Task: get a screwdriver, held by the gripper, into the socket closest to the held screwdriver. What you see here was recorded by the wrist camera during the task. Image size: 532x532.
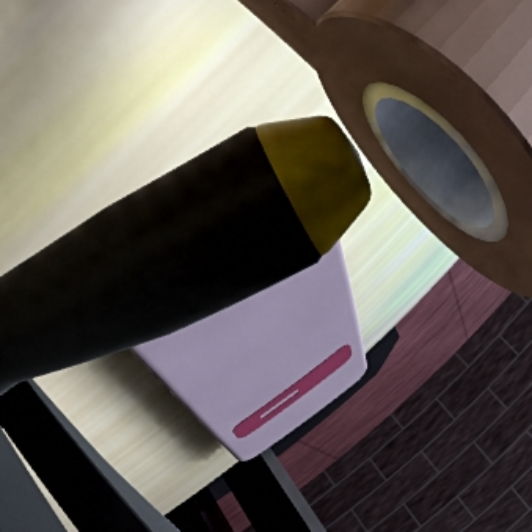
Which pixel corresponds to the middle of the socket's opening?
(432, 164)
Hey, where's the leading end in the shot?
(358, 152)
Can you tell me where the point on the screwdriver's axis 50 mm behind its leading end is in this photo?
(84, 295)
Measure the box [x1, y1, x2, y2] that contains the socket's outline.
[374, 97, 494, 228]
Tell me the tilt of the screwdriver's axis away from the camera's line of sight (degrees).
87°
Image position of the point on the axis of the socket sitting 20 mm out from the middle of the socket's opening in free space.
(334, 260)
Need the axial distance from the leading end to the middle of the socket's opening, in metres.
0.0059 m
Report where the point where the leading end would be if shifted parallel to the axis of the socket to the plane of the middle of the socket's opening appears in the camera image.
(384, 126)
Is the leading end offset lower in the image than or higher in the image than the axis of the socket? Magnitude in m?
higher, 0.0090 m
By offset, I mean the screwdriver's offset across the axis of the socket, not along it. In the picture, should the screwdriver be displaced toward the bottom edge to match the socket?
Yes
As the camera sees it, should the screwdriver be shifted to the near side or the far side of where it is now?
the near side
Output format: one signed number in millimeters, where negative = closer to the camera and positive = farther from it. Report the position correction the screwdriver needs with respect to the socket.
-4.5
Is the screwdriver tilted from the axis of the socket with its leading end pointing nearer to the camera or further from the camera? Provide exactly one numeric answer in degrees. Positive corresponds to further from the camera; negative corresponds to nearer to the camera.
-12
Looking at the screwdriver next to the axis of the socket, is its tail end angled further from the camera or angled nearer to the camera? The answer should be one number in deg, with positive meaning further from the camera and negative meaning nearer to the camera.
12
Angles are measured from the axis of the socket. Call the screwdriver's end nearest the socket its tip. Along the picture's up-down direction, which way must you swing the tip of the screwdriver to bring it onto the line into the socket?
Upward
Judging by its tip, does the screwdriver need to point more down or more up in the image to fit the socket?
up
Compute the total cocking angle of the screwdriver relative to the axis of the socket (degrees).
19°
